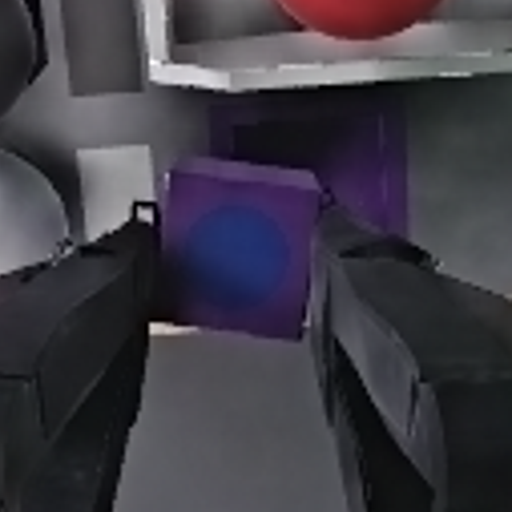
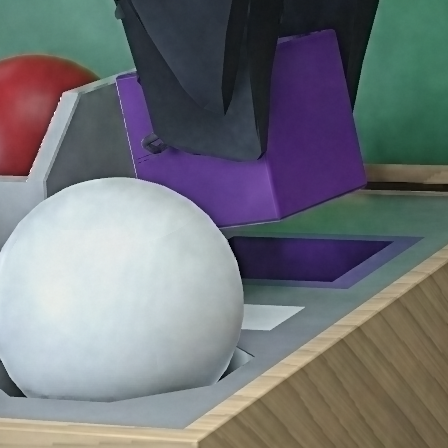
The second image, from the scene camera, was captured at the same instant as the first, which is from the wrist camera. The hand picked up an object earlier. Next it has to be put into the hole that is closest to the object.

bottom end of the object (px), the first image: [237, 230]
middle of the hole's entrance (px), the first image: [310, 192]
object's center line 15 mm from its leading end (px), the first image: [236, 248]
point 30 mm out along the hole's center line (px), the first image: [321, 259]
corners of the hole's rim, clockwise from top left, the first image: [229, 124], [385, 116], [388, 259], [238, 266]
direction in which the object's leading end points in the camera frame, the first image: [0.03, -0.11, 0.99]
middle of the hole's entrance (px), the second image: [280, 258]
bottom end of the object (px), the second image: [259, 212]
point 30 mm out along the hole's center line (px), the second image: [269, 45]
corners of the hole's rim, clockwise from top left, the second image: [160, 275], [236, 235], [395, 241], [329, 282]
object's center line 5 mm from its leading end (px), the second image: [252, 175]
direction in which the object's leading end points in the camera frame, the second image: [0.20, 0.98, 0.08]
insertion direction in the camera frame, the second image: [0.05, 0.99, 0.16]
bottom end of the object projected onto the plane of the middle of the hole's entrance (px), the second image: [263, 278]
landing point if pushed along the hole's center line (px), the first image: [237, 211]

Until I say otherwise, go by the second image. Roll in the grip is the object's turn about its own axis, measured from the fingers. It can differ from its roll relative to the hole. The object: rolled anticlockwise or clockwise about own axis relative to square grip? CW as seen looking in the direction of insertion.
clockwise

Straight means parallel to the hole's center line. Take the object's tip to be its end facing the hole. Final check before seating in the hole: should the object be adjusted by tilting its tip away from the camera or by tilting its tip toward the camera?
It should be adjusted by tilting its tip 5° away from the camera.

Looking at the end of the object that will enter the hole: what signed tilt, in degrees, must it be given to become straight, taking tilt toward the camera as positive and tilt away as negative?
-5°

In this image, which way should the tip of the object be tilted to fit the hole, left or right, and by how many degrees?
Left, 9 degrees

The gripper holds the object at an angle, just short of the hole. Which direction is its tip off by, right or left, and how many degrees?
Right, 9 degrees

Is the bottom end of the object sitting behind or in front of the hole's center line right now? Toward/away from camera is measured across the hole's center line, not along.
in front

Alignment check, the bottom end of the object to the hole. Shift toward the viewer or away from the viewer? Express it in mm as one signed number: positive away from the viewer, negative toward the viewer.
12.3

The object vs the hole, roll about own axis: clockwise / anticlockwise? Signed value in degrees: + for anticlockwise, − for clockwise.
-11

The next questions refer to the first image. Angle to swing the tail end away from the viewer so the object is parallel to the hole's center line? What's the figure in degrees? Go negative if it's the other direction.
10

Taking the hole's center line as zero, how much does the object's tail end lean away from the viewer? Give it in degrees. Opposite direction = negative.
-10

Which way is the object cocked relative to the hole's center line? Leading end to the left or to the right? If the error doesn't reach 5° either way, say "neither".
neither
